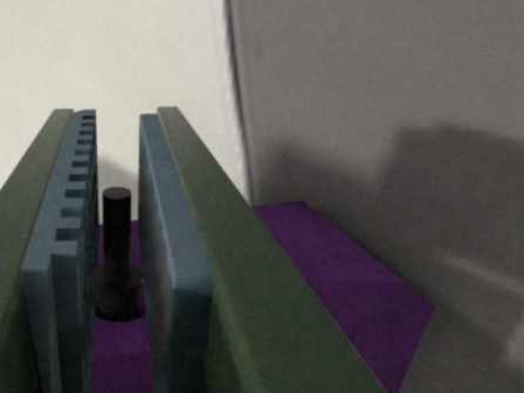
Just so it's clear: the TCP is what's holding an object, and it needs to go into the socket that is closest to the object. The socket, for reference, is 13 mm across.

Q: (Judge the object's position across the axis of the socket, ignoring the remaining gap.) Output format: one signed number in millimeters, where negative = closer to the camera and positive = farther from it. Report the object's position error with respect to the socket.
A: -1.6

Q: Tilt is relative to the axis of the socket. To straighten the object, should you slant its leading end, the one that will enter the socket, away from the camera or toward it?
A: away

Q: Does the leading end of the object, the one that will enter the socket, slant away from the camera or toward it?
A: toward

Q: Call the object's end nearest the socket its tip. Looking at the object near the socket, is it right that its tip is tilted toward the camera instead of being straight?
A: Yes
